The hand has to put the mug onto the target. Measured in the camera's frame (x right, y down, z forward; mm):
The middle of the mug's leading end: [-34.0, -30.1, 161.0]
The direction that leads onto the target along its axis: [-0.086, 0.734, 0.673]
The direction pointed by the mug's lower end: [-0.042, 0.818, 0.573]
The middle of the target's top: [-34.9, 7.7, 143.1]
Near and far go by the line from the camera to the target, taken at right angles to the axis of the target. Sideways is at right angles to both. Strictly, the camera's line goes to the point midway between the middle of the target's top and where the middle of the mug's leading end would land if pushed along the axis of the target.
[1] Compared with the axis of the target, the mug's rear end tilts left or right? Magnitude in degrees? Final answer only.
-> 1° left
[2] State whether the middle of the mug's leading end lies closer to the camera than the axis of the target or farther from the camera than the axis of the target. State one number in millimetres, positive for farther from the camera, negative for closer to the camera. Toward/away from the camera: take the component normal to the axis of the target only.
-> 37.9
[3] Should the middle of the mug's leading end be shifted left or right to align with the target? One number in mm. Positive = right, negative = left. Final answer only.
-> -7.9
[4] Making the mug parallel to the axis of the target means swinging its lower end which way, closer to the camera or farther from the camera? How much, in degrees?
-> 8° farther
